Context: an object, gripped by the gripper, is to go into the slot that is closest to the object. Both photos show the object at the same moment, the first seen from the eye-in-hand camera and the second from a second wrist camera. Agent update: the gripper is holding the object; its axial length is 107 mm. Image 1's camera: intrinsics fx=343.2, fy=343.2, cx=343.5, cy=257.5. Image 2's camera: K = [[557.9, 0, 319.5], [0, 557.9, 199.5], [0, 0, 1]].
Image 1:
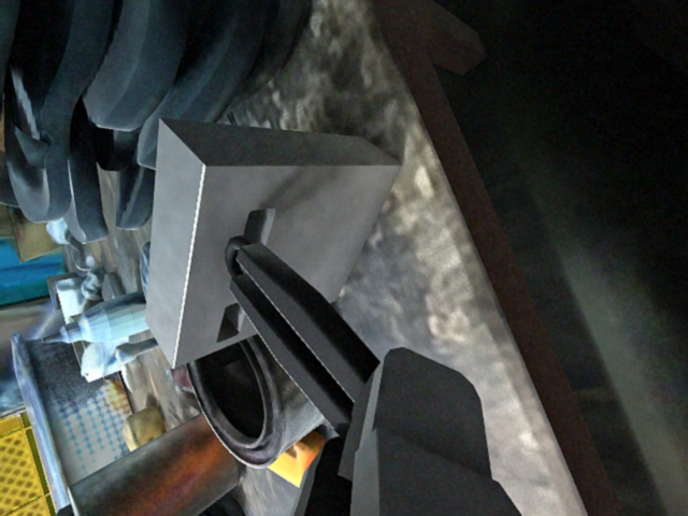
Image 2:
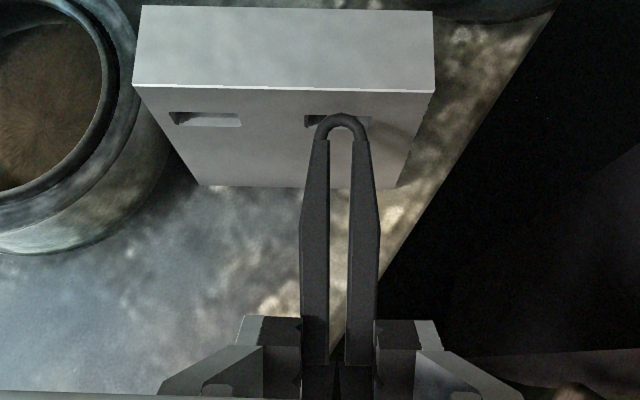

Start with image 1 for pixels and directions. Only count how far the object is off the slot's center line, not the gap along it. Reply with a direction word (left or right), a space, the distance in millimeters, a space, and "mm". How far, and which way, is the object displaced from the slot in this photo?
left 8.2 mm
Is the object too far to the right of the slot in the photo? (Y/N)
N
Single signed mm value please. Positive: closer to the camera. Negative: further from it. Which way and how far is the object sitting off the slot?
7.9
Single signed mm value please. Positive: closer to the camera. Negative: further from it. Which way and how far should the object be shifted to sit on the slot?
-7.9
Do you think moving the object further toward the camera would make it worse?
Yes
